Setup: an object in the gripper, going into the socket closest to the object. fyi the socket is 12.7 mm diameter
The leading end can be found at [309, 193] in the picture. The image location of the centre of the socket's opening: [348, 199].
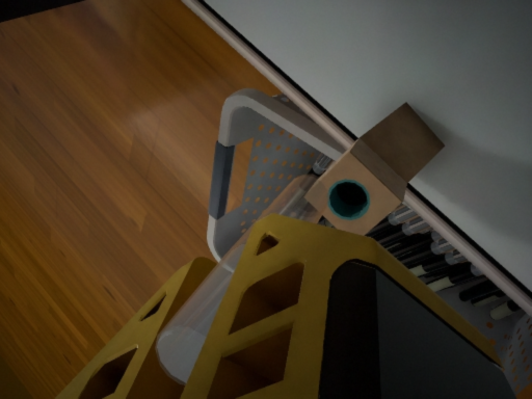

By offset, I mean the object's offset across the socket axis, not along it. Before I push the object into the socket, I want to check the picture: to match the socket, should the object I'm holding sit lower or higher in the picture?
lower
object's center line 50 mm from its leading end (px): [243, 281]
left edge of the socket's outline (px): [329, 197]
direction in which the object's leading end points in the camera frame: [0.32, -0.33, 0.89]
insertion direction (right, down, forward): [0.32, -0.33, 0.89]
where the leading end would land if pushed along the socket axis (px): [333, 162]
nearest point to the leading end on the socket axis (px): [328, 238]
